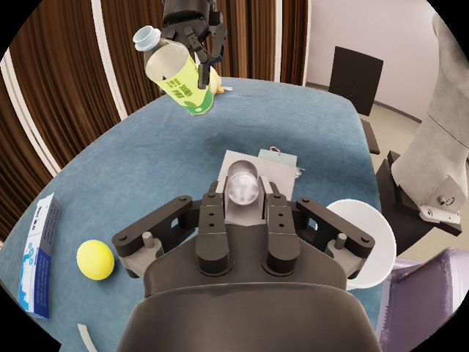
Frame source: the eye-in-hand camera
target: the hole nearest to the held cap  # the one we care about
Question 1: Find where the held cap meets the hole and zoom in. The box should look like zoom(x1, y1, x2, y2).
zoom(180, 130, 290, 240)
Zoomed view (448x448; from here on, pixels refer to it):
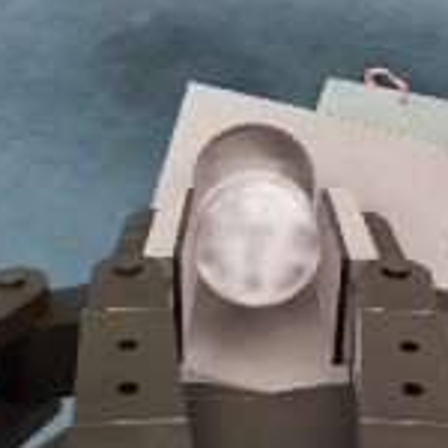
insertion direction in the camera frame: [0.05, 0.26, 0.97]
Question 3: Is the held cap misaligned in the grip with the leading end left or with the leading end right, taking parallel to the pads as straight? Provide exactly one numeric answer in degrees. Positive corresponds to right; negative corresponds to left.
0
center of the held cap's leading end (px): (256, 231)
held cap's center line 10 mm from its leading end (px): (257, 245)
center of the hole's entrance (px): (253, 181)
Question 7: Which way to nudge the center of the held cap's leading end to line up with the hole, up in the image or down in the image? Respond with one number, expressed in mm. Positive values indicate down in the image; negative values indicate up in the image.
-14.3
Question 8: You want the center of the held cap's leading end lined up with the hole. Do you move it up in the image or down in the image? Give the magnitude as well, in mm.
14.3 mm up
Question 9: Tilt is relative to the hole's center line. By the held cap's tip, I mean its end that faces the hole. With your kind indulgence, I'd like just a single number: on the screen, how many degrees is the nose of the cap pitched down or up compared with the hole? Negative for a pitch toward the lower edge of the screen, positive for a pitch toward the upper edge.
+29°
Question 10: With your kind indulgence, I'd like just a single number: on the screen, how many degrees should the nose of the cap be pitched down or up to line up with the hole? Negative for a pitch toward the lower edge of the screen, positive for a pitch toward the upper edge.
-29°
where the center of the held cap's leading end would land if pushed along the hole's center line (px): (256, 239)
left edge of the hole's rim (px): (190, 182)
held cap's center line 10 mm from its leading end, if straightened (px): (256, 221)
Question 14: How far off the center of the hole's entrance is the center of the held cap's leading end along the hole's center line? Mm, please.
Hard to tell from this far: about 0 to 16 mm. A closer look would help.
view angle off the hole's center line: 15°
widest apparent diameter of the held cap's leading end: 124 px
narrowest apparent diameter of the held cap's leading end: 117 px
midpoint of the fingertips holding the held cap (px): (257, 241)
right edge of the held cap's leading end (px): (318, 230)
